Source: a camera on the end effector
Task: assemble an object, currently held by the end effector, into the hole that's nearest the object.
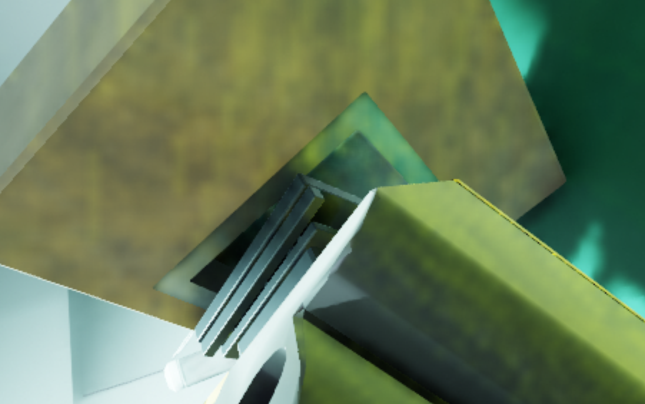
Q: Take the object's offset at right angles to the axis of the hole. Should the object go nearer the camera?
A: Yes

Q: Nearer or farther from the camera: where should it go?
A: nearer

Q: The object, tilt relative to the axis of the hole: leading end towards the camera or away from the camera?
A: away

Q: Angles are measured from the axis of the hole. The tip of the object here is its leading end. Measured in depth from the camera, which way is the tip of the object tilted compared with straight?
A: Away from the camera

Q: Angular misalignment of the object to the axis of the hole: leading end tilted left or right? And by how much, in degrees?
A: 1° right

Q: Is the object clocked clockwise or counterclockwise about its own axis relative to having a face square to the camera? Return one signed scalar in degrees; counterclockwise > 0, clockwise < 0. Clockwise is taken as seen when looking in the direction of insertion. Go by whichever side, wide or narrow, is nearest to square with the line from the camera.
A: 36

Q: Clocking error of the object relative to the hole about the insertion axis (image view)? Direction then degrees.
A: CCW 16 deg
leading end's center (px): (326, 280)
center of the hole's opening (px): (334, 254)
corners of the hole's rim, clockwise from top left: (188, 281), (357, 128), (453, 231), (318, 337)
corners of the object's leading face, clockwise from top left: (298, 170), (451, 235), (346, 354), (193, 328)
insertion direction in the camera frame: [-0.37, -0.70, 0.61]
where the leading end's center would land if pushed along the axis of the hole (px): (320, 267)
